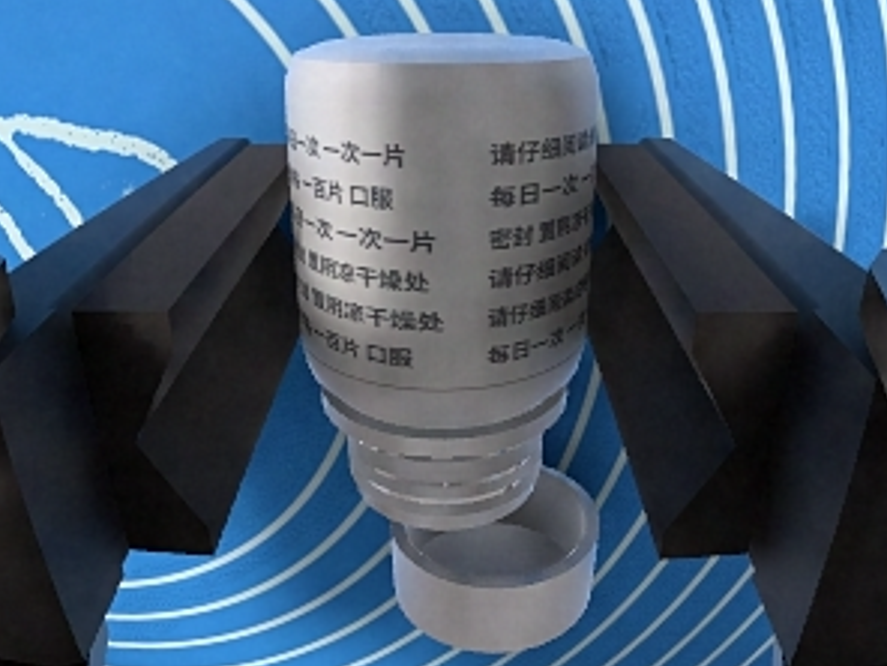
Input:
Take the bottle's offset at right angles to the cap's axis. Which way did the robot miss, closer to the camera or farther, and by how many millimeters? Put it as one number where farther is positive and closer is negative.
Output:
-4.0 mm
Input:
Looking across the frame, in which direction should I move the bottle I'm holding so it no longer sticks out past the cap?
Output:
To the right.
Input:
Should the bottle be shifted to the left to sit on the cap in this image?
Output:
No
